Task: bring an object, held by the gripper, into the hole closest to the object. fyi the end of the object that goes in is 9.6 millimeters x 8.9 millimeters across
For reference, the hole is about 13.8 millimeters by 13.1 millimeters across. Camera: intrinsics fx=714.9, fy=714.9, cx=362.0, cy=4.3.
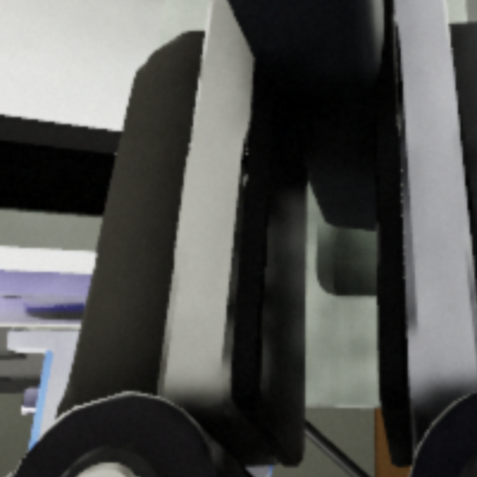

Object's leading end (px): (358, 199)
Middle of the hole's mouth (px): (363, 248)
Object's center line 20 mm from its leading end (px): (345, 146)
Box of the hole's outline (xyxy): [315, 202, 411, 297]
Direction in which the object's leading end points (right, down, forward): [0.07, 0.53, 0.85]

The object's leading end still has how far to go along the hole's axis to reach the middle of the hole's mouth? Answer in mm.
Hard to tell when looking along the axis: roughly 0 to 12 mm. A look from the side would settle it.
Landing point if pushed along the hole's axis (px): (364, 212)

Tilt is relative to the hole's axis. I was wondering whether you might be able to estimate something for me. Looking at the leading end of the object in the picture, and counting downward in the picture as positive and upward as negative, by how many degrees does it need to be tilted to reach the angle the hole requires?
-5°

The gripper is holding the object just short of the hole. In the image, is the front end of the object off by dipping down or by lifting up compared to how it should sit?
down

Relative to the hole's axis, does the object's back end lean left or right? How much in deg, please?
1° right

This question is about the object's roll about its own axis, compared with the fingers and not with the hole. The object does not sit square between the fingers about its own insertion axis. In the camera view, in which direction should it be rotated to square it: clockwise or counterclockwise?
Counterclockwise

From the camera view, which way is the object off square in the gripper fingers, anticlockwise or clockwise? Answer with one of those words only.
clockwise

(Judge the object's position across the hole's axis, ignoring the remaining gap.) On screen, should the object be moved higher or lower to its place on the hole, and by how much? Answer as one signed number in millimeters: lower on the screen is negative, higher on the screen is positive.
-5.0 mm

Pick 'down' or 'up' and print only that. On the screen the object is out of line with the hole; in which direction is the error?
up

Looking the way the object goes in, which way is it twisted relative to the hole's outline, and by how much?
Clockwise, 5°
